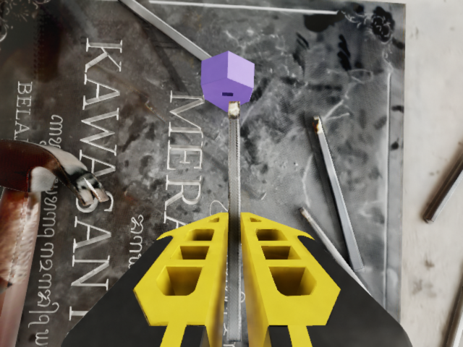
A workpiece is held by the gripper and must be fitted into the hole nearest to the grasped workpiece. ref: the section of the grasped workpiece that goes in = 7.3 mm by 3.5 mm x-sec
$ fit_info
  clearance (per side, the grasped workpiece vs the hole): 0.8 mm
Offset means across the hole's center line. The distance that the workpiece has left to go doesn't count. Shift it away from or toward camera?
Away
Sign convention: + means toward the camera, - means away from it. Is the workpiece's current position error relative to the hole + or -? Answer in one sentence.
The error is +.
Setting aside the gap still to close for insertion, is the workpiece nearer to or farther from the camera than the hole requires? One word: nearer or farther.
nearer
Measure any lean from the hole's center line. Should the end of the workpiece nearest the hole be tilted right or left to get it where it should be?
right
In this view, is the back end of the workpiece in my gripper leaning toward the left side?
No
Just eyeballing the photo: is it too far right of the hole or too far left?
It's too far right.
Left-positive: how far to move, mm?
4.8 mm
